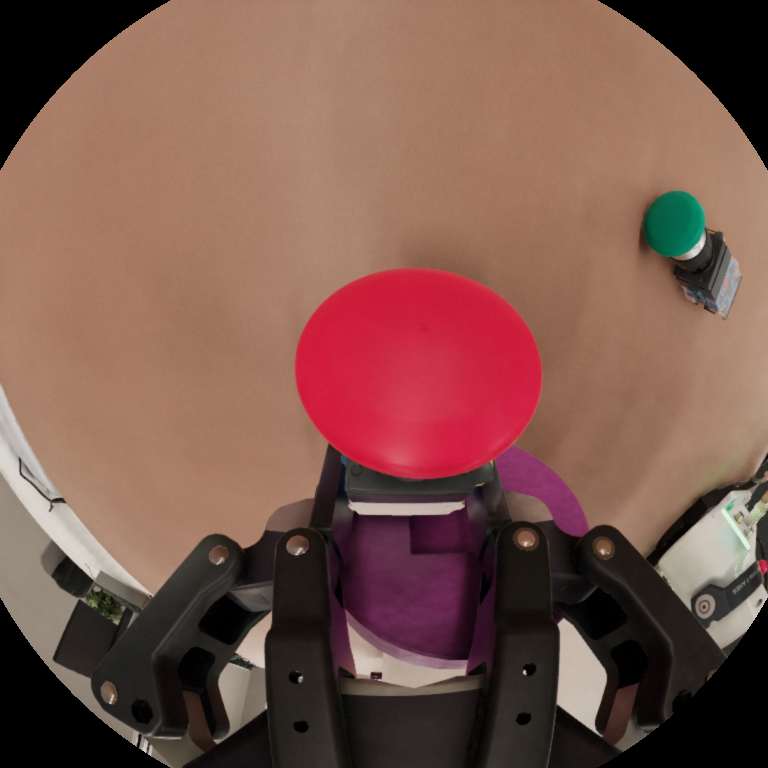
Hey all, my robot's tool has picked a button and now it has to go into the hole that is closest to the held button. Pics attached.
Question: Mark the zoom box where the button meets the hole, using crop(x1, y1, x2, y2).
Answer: crop(190, 130, 610, 550)
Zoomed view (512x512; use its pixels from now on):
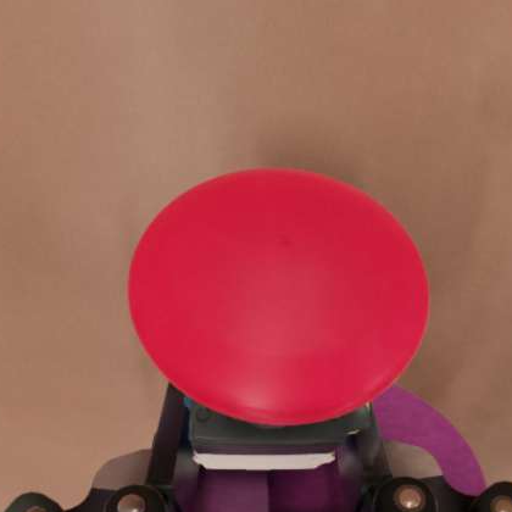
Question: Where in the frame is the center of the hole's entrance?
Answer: (332, 471)
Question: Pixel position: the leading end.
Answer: (260, 425)
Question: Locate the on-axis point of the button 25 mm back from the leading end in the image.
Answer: (264, 399)
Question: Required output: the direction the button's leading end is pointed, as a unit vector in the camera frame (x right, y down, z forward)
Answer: [0.02, 0.54, 0.84]
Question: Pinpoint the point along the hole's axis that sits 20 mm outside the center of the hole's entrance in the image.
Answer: (346, 426)
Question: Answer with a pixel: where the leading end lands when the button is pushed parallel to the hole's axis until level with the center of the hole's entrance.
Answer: (259, 439)
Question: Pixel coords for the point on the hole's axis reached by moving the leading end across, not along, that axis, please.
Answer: (336, 458)
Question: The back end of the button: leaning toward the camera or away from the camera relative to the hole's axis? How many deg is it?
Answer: 28° toward
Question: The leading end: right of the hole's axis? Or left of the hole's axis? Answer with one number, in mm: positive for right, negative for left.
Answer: -24.1
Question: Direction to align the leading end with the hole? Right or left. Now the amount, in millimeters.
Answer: 24.1 mm right
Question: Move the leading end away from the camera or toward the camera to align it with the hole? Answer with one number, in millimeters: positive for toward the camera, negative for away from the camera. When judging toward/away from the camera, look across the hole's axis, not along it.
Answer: +7.9
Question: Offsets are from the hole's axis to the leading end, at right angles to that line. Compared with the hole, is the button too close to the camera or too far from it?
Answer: Too far
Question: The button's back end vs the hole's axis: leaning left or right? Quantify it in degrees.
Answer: 5° right
